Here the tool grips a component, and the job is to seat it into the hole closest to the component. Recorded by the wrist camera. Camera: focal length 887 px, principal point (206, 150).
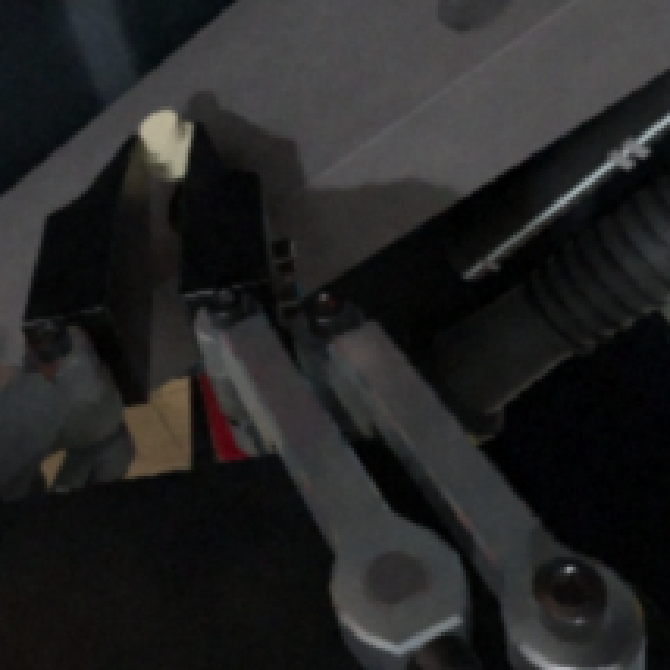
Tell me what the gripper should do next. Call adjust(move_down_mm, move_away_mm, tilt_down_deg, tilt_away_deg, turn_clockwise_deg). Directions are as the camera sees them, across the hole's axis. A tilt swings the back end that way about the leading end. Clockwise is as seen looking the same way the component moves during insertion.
adjust(4.5, 1.7, 21, 8, 0)
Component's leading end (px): (178, 160)
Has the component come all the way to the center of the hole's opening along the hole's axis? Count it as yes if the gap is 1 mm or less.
No
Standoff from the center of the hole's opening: 9.8 mm
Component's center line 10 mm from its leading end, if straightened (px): (142, 135)
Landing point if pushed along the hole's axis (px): (211, 183)
